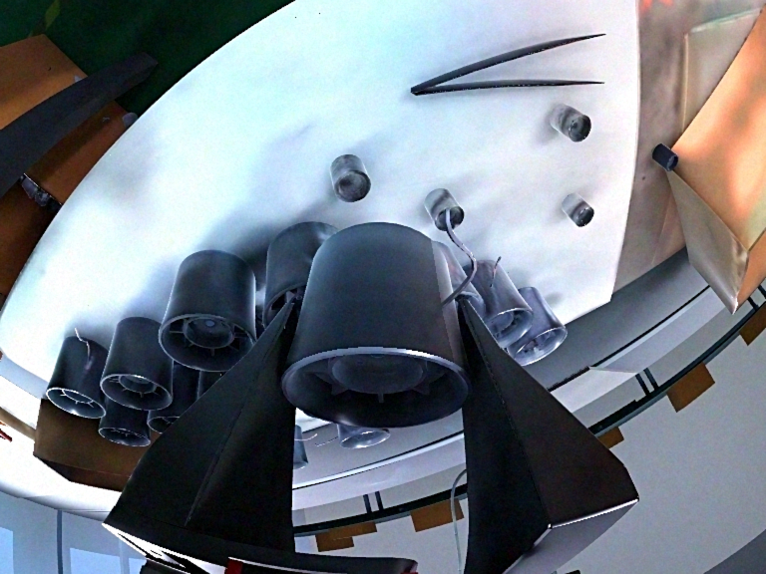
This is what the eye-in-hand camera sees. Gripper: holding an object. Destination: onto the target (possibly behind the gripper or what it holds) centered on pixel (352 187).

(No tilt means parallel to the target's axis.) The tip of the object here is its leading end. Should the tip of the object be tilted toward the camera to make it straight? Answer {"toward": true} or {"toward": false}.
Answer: {"toward": true}
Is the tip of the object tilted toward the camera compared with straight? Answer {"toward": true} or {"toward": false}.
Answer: {"toward": false}
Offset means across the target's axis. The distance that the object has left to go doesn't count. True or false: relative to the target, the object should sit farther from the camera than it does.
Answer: False
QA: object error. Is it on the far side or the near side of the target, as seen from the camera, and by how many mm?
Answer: Far side, 10.7 mm
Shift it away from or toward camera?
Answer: Toward
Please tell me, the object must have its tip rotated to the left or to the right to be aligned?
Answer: To the left.
